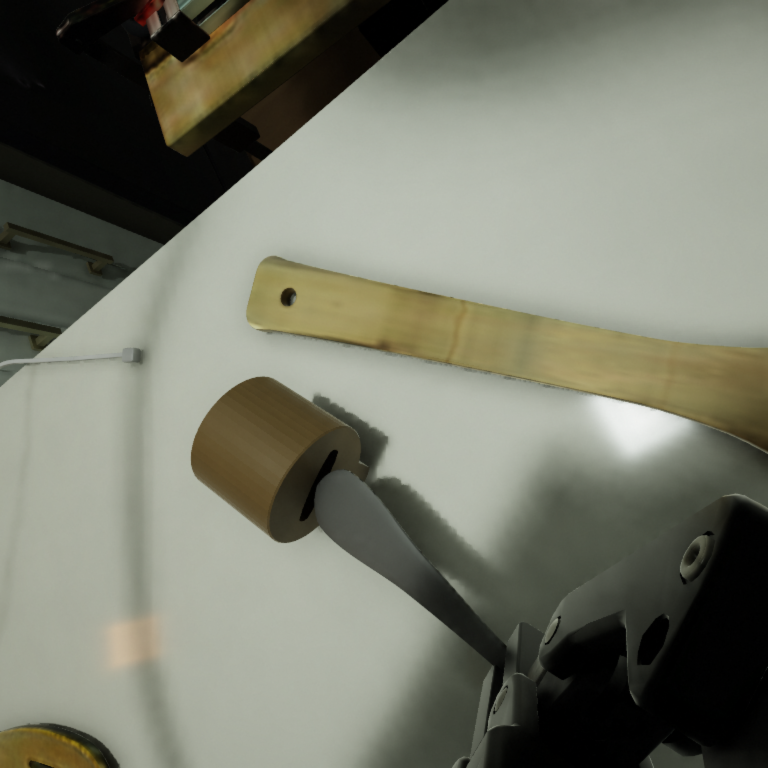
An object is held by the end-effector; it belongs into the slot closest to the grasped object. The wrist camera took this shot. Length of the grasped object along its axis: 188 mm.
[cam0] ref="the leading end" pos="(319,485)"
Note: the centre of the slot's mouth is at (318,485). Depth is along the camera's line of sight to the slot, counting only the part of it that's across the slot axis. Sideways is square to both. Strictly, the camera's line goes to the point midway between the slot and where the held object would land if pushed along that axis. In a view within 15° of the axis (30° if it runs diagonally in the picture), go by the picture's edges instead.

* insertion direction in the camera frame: [-0.78, -0.44, 0.45]
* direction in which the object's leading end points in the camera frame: [-0.65, -0.44, 0.62]
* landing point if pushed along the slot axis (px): (318,484)
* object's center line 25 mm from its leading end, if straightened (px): (377,526)

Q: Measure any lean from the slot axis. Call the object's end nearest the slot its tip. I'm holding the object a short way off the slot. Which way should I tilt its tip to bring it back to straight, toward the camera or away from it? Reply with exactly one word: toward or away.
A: toward

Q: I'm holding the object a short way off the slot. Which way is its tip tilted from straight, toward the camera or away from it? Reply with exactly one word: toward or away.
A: away

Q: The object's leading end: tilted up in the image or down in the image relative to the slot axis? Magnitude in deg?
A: 6 degrees up

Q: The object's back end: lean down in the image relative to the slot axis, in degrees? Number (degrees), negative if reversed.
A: 6

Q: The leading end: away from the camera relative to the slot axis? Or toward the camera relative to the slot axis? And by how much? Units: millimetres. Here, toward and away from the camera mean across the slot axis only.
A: 0.2 mm toward

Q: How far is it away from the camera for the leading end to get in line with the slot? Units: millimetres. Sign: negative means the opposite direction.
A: 0.2
